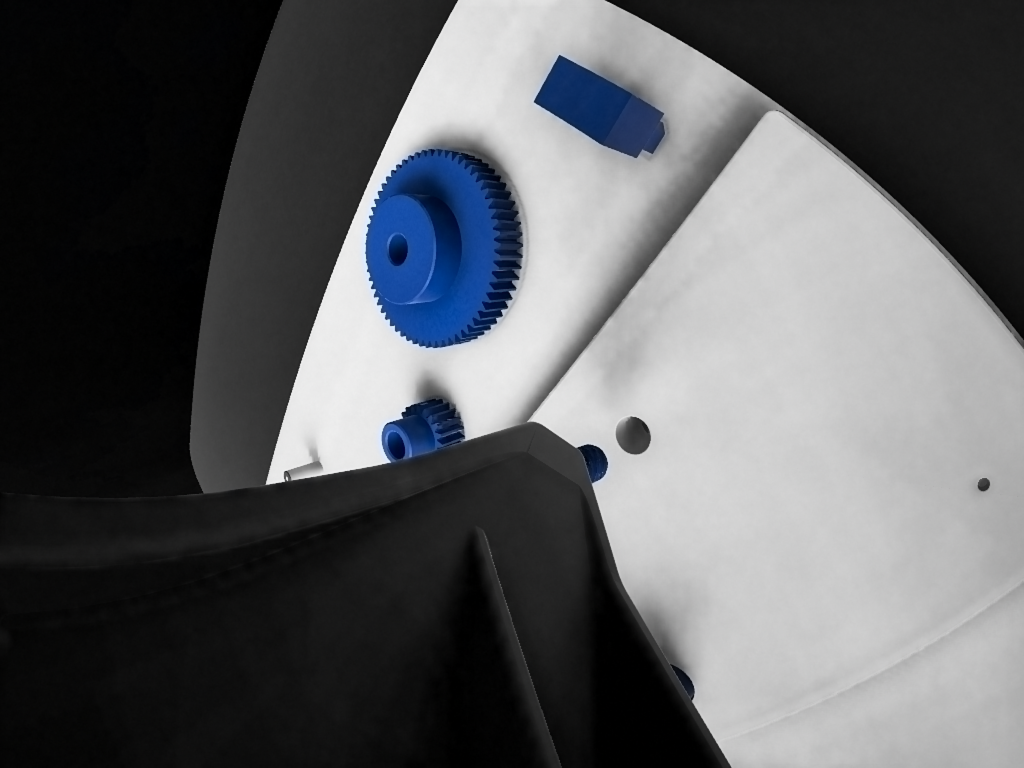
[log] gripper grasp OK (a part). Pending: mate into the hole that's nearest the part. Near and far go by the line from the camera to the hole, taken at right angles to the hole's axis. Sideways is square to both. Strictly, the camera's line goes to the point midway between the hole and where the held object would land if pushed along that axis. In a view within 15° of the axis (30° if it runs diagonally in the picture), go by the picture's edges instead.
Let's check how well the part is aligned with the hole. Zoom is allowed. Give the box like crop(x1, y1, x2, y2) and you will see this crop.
crop(540, 420, 680, 560)
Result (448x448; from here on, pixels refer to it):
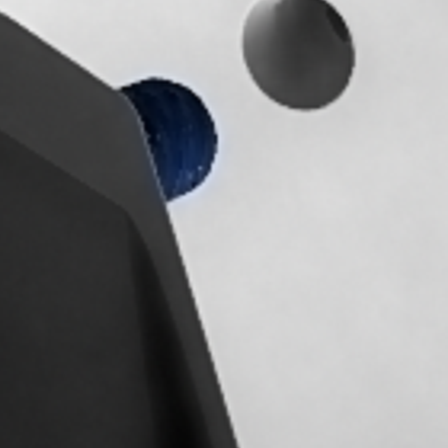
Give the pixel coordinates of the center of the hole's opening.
[296, 50]
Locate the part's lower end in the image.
[160, 138]
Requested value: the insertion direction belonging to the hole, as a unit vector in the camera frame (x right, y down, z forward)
[0.63, -0.19, 0.75]
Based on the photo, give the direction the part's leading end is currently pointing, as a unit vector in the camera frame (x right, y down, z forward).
[0.51, -0.02, 0.86]
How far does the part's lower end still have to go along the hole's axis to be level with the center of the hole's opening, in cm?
1.50 cm
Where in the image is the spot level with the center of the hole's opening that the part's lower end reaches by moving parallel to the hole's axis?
[265, 75]
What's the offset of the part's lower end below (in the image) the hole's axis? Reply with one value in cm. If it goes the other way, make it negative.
+0.04
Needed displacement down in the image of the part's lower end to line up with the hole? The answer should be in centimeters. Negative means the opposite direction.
-0.04
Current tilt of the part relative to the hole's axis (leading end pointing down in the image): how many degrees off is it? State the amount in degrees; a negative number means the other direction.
+3
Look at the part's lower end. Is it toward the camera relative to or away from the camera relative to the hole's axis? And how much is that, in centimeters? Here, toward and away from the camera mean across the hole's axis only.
Away, 0.34 cm
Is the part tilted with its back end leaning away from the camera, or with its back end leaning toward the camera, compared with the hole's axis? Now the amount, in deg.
Toward, 13°
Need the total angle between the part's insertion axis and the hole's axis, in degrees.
13°
